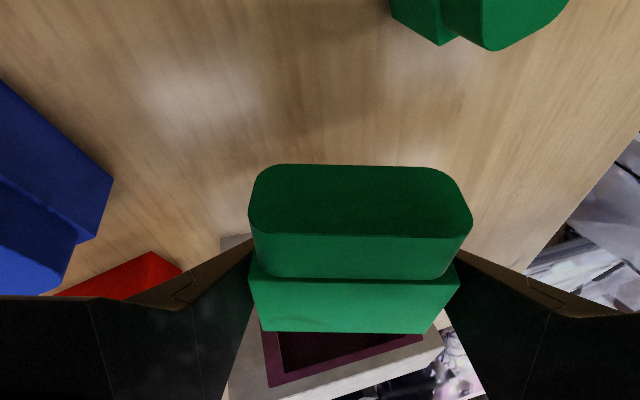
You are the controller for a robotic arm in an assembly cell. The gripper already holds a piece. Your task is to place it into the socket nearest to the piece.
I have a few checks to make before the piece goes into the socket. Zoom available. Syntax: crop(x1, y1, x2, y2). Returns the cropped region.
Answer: crop(150, 100, 450, 400)
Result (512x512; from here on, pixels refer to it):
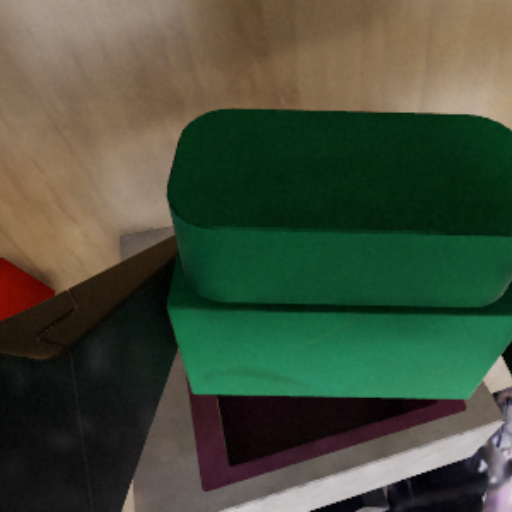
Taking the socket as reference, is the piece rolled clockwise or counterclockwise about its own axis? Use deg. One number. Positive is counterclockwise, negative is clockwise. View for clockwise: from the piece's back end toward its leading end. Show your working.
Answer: Across its leading end, its midline runs from x=200, y=329 to x=455, y=334
Matched to the socket, that would run from x=200, y=365 to x=442, y=302
So it's rolled about 16° clockwise
Answer: -16
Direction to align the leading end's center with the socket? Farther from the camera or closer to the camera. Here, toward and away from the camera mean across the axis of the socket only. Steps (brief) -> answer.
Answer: Leading end at x=328, y=331, socket at x=320, y=377
Gap along the axis ≈ 44.9 mm
Pushed straight in, it lands at x=316, y=399
Its miss has a component of 22.8 px closer to the camera
Scale that way ≈ 3.19 px/mm
Offset = 22.8 / 3.19 = 7.1 mm
Answer: farther
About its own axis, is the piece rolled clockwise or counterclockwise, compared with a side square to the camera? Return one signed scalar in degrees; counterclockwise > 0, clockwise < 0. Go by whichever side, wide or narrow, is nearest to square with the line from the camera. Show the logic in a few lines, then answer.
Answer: Across its leading end, its midline runs from x=200, y=329 to x=455, y=334
Square to the camera, that would run from x=206, y=306 to x=458, y=358
So it's rolled about 11° counterclockwise
Answer: 11
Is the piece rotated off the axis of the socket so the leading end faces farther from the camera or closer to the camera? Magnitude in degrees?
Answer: 0 degrees
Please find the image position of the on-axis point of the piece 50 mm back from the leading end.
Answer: x=350, y=197
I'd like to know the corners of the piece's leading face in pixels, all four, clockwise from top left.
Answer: x=208, y=274, x=442, y=279, x=470, y=399, x=190, y=394
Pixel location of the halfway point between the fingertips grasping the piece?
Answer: x=328, y=261
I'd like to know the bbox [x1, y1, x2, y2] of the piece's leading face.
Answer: [190, 274, 470, 399]
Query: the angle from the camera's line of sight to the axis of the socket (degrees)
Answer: 23 degrees
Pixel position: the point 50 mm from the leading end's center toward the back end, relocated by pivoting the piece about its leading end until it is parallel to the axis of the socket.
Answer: x=351, y=197
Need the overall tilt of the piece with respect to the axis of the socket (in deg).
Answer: 0 degrees
